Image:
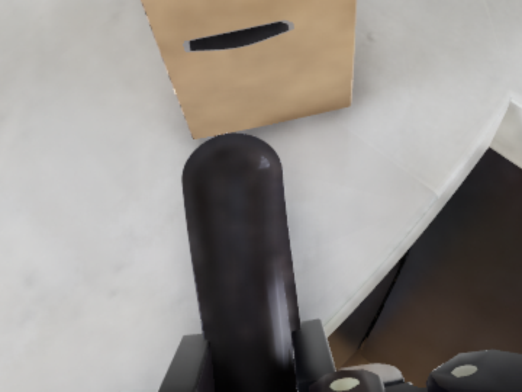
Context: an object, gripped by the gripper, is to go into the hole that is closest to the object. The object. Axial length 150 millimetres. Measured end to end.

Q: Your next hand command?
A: Swing the object's tail end 6° to the near side, pivoting on its leading end. Move the object 7.9 mm right and 15.0 mm to the near side. Then guide it straight in.
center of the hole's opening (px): (239, 38)
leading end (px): (226, 135)
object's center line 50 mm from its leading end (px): (256, 328)
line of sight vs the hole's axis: 51°
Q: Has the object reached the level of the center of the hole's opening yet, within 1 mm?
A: no
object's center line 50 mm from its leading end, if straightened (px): (260, 324)
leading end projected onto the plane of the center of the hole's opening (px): (216, 77)
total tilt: 6°
